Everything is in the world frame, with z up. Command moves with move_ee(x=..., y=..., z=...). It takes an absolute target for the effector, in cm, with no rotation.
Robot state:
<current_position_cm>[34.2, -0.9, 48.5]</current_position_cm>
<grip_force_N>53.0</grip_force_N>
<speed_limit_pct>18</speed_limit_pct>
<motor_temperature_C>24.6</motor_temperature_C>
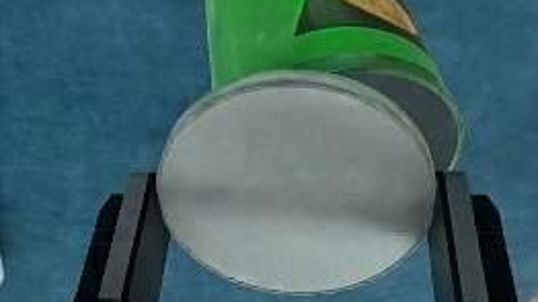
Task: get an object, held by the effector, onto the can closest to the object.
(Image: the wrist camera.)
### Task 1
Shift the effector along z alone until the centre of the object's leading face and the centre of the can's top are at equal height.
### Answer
move_ee(x=34.2, y=-0.9, z=47.6)
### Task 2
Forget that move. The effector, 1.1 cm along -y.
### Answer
move_ee(x=34.2, y=-2.0, z=48.5)
